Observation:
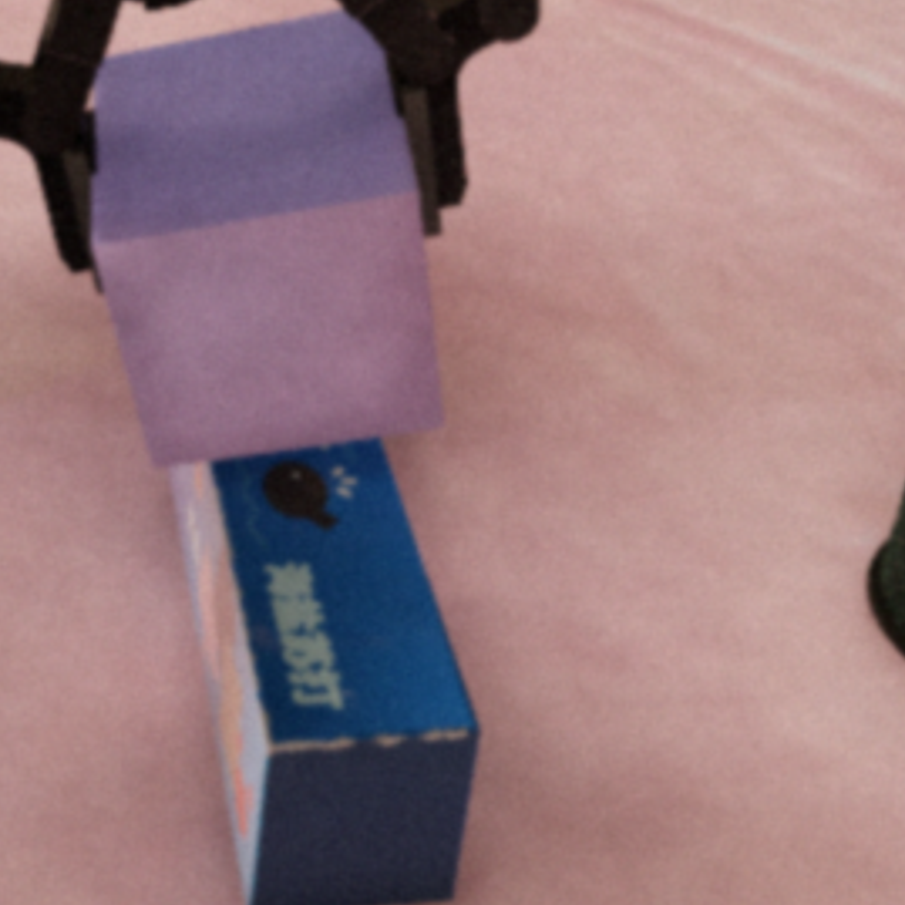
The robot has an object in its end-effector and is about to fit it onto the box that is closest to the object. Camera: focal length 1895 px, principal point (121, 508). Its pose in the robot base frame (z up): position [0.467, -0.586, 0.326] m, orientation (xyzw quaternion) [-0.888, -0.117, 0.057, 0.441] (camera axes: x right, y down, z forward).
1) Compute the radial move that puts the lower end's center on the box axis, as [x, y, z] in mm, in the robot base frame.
[4.7, -11.8, 0.0]
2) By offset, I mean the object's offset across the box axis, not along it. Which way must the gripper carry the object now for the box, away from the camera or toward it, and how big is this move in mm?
Toward the camera, 12.3 mm.
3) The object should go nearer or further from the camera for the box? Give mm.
Nearer, 12.3 mm.
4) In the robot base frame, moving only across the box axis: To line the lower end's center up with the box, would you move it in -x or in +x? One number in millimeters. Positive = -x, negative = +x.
-4.7
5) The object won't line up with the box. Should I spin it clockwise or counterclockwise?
Spin it 6° counterclockwise.
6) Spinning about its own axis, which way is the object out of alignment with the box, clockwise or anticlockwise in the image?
It's out clockwise.
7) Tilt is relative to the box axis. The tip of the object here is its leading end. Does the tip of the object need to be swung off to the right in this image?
No.
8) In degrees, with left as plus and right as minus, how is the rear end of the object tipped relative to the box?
+11°
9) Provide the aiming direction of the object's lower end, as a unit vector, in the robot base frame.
[0.15, 0.23, -0.96]
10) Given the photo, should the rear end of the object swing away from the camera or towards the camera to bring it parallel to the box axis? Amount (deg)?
away, 12°
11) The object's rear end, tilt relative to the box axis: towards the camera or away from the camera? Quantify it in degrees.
towards, 12°
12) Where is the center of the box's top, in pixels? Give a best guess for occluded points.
(294, 443)
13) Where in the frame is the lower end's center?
(289, 348)
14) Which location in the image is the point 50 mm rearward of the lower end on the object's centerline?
(258, 191)
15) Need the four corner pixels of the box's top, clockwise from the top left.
(160, 240), (313, 234), (484, 730), (266, 743)
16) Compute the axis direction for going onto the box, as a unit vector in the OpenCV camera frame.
[0.00, 0.80, 0.60]
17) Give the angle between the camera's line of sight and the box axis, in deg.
55°
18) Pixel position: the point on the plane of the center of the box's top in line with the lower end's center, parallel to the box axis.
(284, 415)
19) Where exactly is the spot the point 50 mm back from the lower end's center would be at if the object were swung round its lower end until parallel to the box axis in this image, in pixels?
(301, 165)
